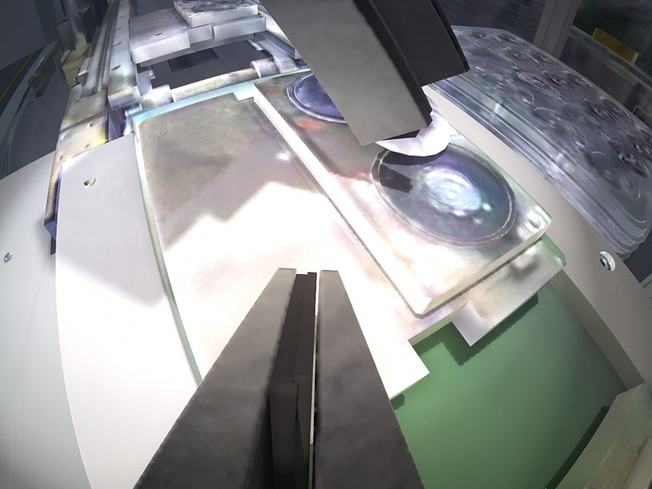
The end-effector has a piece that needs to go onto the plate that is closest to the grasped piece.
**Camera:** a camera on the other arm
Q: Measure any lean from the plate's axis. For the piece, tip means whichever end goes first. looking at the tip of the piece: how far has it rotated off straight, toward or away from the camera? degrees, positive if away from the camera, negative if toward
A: +7°
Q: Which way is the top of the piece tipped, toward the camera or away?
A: toward
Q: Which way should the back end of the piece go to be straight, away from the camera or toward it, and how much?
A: Away from the camera, 7 degrees.
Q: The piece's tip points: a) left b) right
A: a
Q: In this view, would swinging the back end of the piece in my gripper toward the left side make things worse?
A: No
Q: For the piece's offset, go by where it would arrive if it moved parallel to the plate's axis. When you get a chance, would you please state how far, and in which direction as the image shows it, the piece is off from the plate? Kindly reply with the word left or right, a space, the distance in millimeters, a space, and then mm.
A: right 2.1 mm
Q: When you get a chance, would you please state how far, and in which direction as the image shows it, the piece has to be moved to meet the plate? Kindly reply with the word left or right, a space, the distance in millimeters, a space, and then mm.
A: left 2.1 mm
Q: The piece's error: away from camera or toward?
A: Away from the camera.
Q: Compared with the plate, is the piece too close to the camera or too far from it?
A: Too far
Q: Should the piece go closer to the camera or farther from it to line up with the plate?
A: Closer
